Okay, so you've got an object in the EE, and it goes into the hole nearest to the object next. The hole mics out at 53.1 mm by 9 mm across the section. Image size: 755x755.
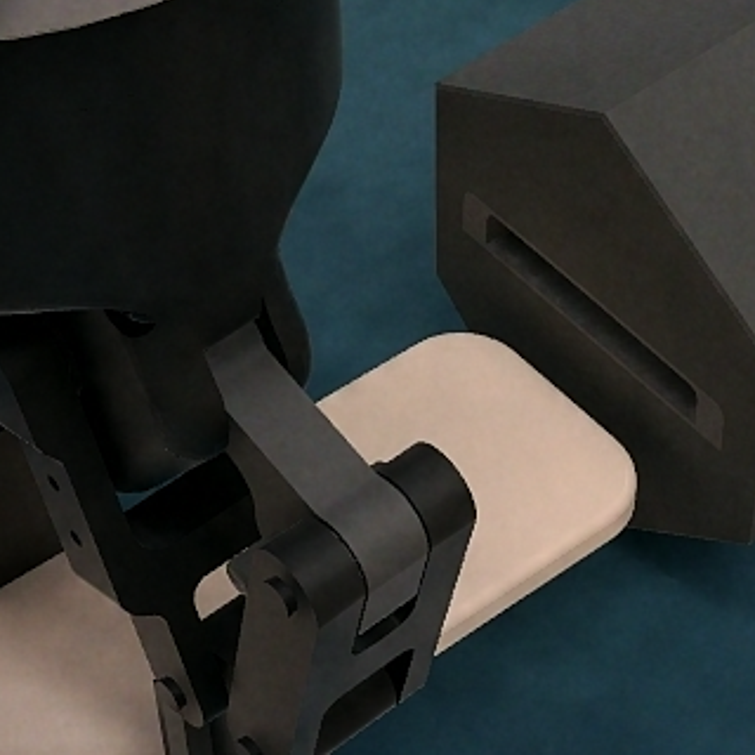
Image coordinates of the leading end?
(565, 403)

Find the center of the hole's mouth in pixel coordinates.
(588, 315)

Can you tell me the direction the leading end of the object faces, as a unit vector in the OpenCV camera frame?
[0.73, -0.44, 0.51]

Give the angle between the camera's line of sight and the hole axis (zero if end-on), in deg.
62.1 deg

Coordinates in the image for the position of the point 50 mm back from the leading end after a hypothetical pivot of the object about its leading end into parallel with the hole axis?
(338, 556)

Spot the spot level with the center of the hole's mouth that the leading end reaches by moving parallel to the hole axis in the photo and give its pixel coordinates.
(592, 385)

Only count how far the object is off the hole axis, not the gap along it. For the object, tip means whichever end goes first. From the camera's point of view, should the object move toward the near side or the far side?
Toward the near side.

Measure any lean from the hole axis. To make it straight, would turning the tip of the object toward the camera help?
Yes

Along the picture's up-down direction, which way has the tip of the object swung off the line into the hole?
Downward

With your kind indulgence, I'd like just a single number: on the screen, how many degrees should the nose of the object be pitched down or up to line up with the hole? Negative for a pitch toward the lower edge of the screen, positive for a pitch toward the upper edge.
+1.7°

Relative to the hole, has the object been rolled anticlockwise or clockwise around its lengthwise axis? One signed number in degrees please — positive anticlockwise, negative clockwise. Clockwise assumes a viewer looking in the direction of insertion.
0.7
